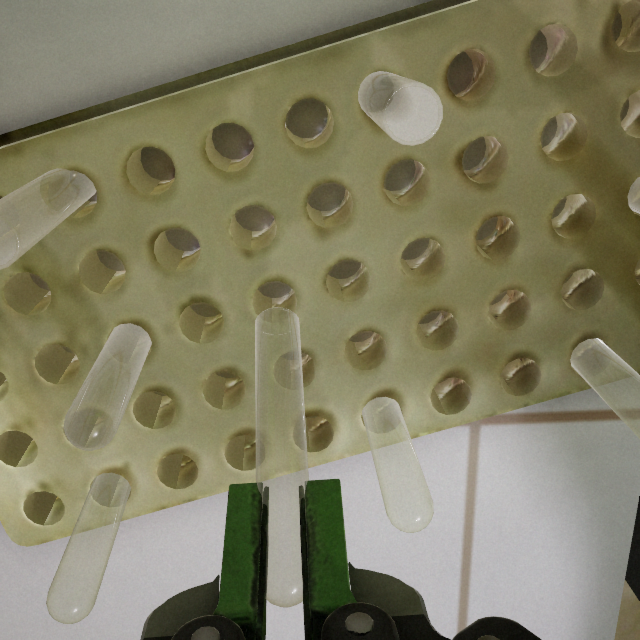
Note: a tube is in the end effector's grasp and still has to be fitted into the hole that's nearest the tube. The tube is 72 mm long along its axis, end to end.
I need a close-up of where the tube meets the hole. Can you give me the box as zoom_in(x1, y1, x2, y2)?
zoom_in(210, 250, 420, 460)
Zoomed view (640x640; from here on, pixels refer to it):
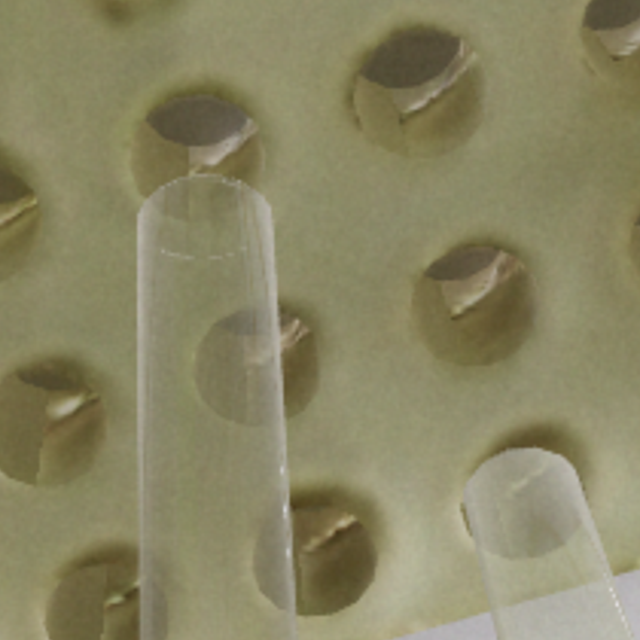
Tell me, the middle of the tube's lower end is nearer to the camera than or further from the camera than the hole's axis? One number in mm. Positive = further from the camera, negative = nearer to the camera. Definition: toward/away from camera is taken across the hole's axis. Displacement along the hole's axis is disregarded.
0
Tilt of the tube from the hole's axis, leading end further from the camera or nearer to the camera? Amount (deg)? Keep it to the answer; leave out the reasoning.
Nearer, 27°
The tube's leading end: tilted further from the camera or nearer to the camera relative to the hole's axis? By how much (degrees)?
Nearer, 27°
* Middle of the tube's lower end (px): (204, 217)
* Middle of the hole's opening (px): (197, 159)
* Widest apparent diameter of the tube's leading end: 134 px
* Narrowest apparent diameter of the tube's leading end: 89 px
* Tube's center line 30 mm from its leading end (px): (214, 517)
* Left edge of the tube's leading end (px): (136, 219)
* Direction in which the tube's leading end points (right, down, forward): [-0.06, -0.75, 0.66]
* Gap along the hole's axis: 15 mm
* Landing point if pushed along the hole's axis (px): (203, 159)
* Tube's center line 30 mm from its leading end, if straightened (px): (207, 368)
